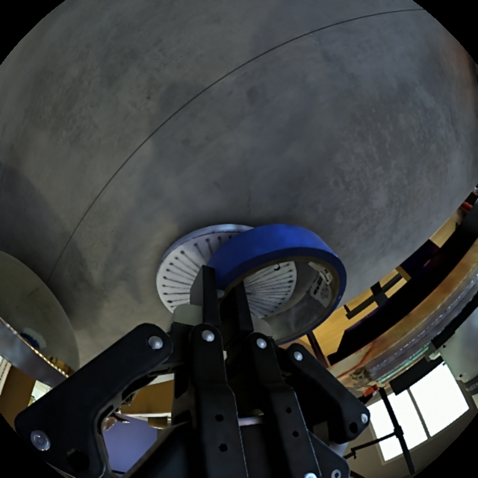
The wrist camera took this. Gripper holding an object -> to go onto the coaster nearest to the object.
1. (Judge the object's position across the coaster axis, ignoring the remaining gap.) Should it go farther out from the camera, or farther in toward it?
Farther out from the camera, 3 mm.
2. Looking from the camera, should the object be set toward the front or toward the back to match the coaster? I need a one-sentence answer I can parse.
It should be set toward the back.
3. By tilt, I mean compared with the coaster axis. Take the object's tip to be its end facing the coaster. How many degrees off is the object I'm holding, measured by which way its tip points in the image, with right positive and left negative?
-3°
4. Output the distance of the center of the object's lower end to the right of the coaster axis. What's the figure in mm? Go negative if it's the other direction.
29
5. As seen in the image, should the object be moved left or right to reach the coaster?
Left
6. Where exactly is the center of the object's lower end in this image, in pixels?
(268, 284)
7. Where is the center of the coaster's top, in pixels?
(227, 292)
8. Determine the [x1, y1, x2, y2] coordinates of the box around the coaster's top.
[156, 229, 297, 330]
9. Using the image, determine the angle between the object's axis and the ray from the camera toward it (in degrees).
47°
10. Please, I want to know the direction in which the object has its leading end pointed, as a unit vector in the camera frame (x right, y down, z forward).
[-0.17, -0.50, 0.85]
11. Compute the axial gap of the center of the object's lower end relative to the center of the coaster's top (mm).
4 mm
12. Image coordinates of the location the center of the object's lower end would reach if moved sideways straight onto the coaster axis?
(228, 295)
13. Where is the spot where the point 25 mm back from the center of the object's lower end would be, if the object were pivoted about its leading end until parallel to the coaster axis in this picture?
(276, 312)
